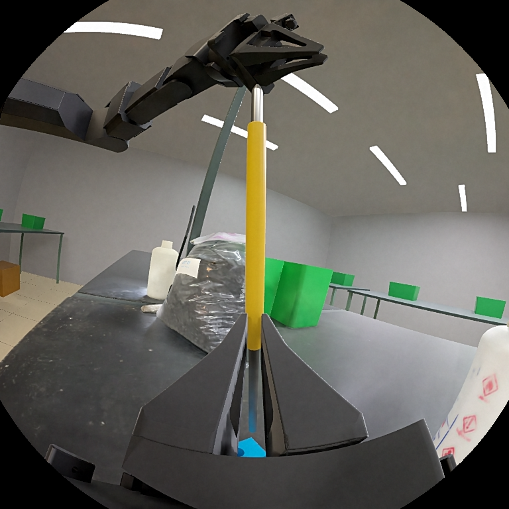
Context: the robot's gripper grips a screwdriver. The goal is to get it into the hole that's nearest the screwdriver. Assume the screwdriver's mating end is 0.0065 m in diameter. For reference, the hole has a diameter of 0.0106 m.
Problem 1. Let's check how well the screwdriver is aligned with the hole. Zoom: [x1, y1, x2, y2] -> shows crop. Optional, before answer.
[190, 380, 290, 480]
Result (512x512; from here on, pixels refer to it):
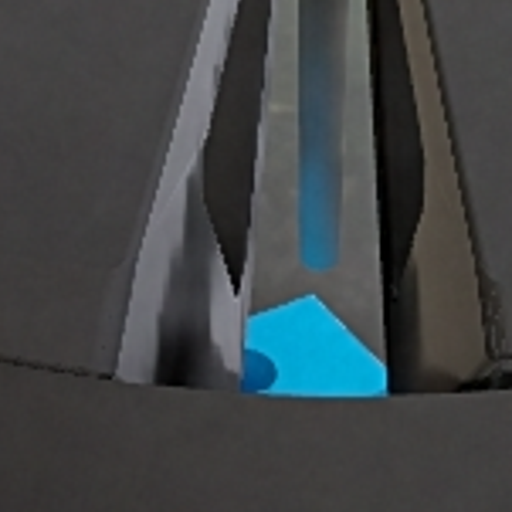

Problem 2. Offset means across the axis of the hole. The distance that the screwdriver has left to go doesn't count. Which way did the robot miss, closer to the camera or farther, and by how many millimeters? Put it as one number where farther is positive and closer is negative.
+12 mm

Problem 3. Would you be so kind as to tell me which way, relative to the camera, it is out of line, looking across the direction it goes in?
Away from the camera

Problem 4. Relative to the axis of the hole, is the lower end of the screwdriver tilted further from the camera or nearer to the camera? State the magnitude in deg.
10 degrees further

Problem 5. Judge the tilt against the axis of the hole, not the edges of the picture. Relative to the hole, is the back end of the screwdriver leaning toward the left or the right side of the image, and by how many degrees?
Toward the left side, 8 degrees

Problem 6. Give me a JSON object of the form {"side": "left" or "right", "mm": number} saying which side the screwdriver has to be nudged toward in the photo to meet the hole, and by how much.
{"side": "left", "mm": 6}

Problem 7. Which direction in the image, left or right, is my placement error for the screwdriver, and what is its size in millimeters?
Right, 6 mm
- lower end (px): (320, 257)
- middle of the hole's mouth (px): (245, 370)
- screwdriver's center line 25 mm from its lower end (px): (321, 176)
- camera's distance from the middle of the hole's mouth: 20.3 cm
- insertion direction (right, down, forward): [-0.18, 0.98, -0.02]
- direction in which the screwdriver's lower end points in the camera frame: [-0.01, 0.99, 0.13]
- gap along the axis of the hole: 23 mm
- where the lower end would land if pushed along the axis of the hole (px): (296, 332)
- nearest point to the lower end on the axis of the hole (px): (266, 297)
